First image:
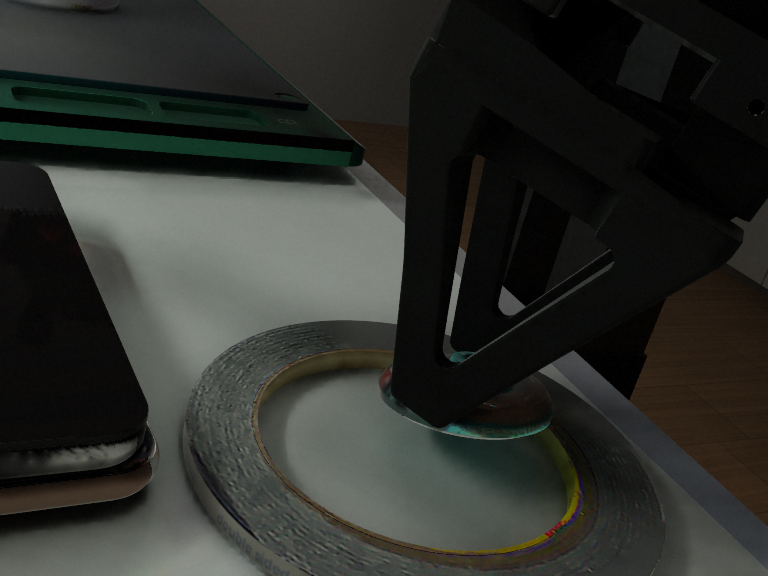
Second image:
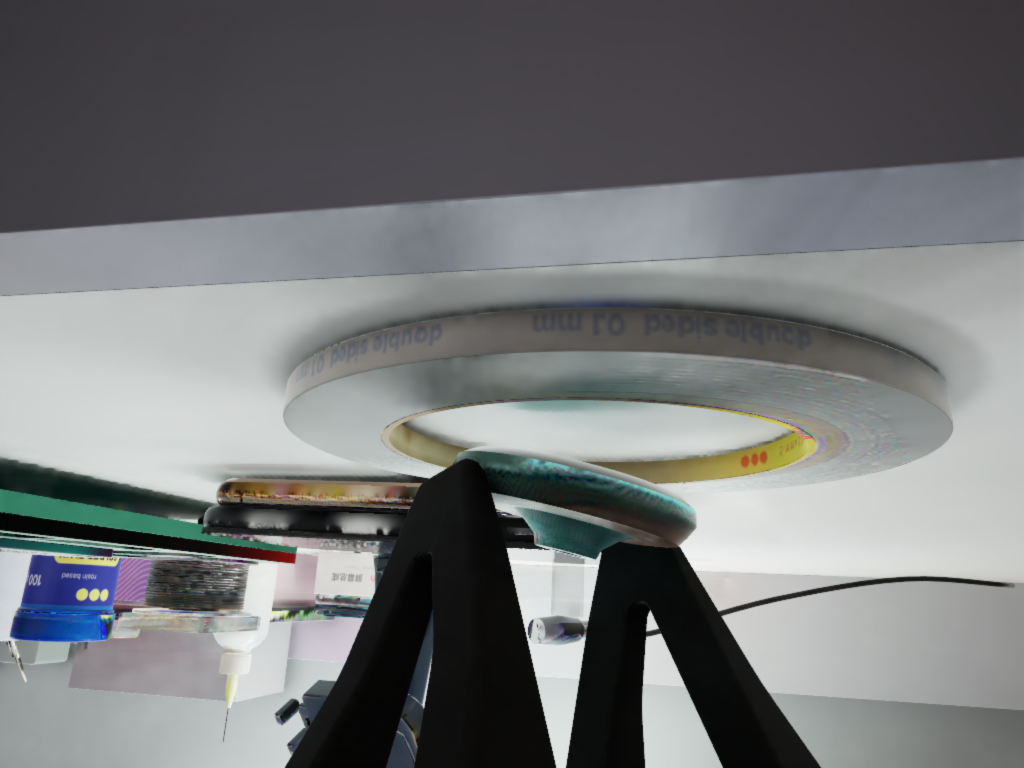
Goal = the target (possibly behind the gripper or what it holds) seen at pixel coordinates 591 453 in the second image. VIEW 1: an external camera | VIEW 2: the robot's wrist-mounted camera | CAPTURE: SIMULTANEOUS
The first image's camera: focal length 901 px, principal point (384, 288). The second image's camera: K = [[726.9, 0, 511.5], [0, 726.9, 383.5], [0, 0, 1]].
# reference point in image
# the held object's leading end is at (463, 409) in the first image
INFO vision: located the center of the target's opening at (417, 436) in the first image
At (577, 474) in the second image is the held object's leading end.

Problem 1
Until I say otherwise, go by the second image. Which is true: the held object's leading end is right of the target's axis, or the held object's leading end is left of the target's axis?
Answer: left
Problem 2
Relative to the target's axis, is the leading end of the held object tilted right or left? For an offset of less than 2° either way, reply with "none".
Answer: right
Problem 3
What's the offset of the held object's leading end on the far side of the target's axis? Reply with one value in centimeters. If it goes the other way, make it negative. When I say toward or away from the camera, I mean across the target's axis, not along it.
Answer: -1.17
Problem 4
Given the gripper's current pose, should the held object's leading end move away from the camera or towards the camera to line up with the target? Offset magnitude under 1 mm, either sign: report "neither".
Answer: away
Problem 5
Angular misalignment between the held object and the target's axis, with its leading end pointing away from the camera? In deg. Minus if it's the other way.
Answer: -1
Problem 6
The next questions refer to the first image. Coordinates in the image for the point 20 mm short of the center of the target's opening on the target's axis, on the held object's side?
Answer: (438, 367)
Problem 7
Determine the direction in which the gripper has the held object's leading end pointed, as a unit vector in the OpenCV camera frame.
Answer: [-0.14, 0.96, 0.24]
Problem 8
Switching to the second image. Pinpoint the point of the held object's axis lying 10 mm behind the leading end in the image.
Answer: (564, 529)
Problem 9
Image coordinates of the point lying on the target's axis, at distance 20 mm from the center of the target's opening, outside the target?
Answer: (590, 557)
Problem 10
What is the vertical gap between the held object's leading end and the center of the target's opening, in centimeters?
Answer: 0.63 cm
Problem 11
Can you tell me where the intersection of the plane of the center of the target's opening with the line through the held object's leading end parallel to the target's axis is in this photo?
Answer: (577, 440)
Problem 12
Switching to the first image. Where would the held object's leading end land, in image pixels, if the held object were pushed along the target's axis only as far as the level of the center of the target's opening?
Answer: (456, 429)
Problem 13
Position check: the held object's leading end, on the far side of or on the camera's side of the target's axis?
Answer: far side
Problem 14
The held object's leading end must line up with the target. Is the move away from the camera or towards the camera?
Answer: towards
